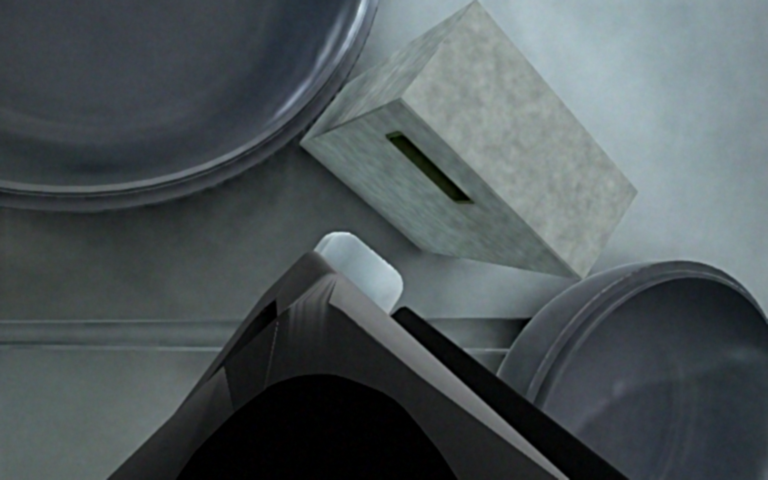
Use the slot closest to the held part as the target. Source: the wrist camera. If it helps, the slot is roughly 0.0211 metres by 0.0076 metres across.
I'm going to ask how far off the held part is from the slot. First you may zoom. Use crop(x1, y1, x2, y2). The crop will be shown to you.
crop(270, 100, 500, 330)
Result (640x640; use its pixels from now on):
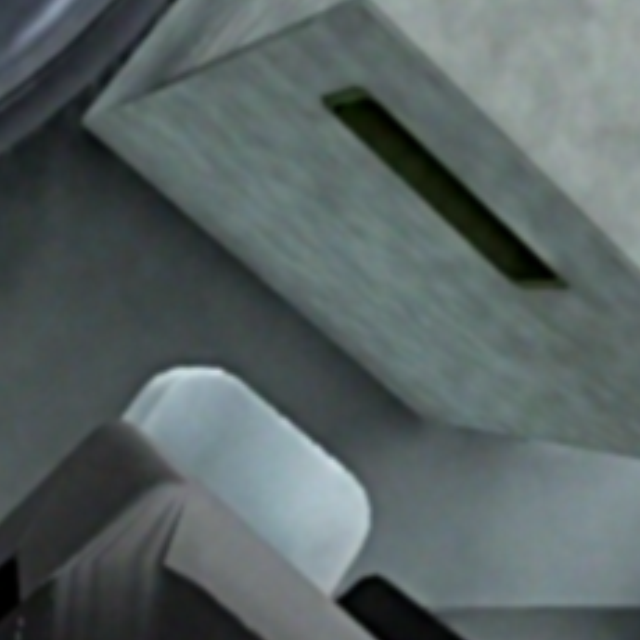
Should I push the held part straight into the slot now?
No. Swing the held part's tail end 5° away from the viewer, pivoting on its leading end. Then push it straight in.
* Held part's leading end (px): [282, 426]
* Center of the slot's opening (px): [444, 194]
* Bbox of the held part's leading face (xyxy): [178, 352, 384, 497]
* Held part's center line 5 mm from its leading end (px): [245, 481]
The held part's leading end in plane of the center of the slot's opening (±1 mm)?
No
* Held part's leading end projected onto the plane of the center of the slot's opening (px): [449, 195]
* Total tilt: 5°
